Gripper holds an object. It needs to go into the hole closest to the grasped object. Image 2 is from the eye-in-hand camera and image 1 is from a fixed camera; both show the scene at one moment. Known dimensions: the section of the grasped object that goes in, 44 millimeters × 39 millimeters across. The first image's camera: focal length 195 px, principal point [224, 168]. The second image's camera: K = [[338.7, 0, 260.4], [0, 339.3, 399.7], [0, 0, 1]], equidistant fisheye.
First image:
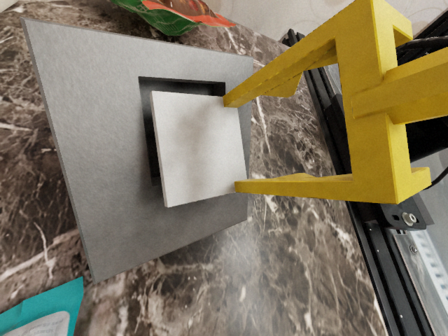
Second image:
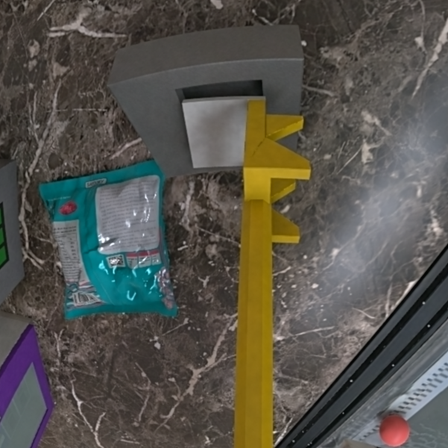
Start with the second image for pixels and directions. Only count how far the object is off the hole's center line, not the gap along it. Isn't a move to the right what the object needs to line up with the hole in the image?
No

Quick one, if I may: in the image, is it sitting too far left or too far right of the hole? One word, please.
right

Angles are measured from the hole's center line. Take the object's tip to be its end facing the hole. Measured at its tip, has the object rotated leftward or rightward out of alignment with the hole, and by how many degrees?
Rightward, 4°

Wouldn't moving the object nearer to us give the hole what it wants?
Yes

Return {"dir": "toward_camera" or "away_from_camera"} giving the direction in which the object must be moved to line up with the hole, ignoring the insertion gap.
{"dir": "toward_camera"}

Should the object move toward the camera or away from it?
toward

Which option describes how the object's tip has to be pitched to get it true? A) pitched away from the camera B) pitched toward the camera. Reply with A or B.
B

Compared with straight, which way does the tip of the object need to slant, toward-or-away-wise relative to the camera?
Toward the camera

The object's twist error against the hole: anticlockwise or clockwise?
The twist error is clockwise.

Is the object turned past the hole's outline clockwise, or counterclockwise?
clockwise
